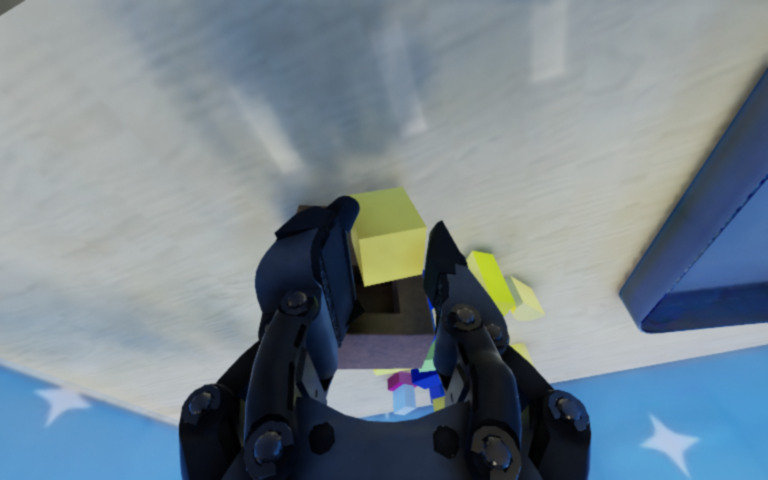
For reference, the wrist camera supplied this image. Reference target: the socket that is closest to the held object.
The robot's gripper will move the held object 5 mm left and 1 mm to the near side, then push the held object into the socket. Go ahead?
Not yet. Swing the held object's tail end 7° right, pivoting on its leading end. Roll it 12° clockwise, as seen from its tail end. Then make that move, and slide it straight in.

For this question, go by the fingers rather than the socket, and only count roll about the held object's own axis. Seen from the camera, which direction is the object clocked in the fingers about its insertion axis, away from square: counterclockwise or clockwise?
counterclockwise
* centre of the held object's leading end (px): (384, 256)
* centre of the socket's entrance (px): (371, 287)
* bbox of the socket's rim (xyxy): [344, 265, 400, 313]
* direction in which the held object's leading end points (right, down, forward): [0.02, 0.74, 0.67]
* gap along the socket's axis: 24 mm
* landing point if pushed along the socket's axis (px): (380, 287)
